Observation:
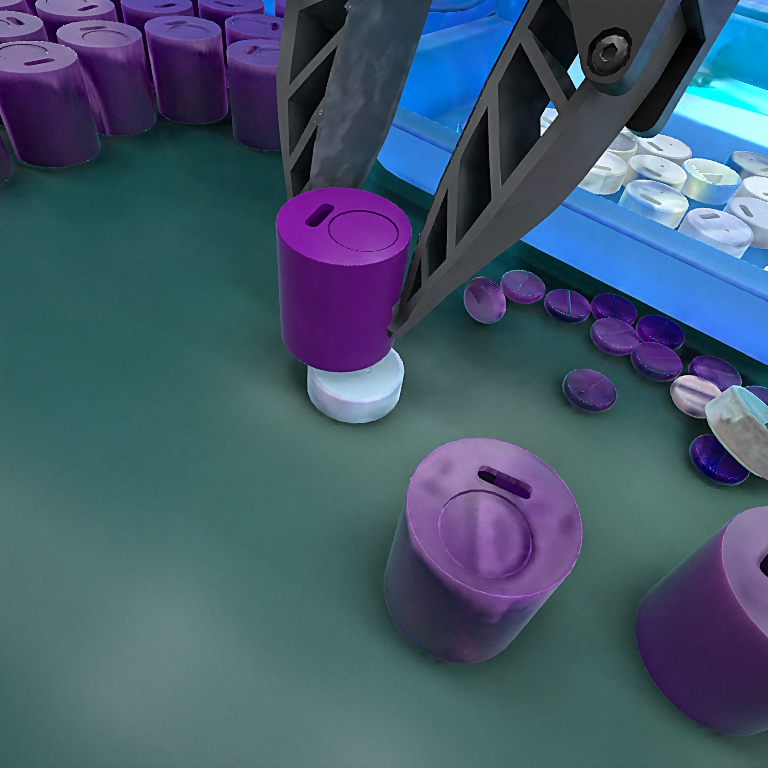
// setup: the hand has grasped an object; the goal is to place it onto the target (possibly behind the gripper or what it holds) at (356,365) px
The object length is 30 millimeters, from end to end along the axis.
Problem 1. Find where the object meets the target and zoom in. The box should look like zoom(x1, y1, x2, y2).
zoom(220, 150, 550, 480)
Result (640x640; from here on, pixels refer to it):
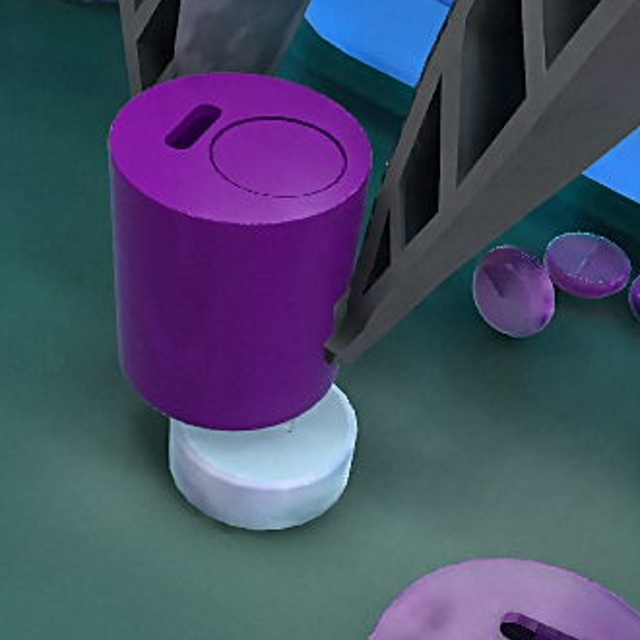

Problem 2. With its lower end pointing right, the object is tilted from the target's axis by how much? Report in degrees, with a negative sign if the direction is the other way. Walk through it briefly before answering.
Lower end at (230, 351)
30 mm back along its center line: (241, 142)
If it were straight, that would be at (246, 139)
The difference has a component of 4.0 px left
At about 9.65 px/mm, that's 4.0 / 9.65 = 0.4 mm
Its upper end leans asin(0.4 / 30) = 1° that way, so its lower end points right
Answer: 1

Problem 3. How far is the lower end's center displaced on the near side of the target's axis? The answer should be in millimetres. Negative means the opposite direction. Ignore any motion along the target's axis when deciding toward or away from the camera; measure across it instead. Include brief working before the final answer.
Lower end at (230, 351), target at (264, 417)
Gap along the axis ≈ 3.1 mm
Pushed straight on, it lands at (228, 369)
Its miss has a component of 44.3 px to the far side
Scale that way ≈ 5.65 px/mm
Offset = 44.3 / 5.65 = 7.8 mm
Answer: -7.8
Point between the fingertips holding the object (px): (206, 317)
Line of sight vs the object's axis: 46°
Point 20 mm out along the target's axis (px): (279, 289)
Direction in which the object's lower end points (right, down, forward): [-0.10, 0.65, 0.75]
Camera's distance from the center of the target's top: 13.4 cm
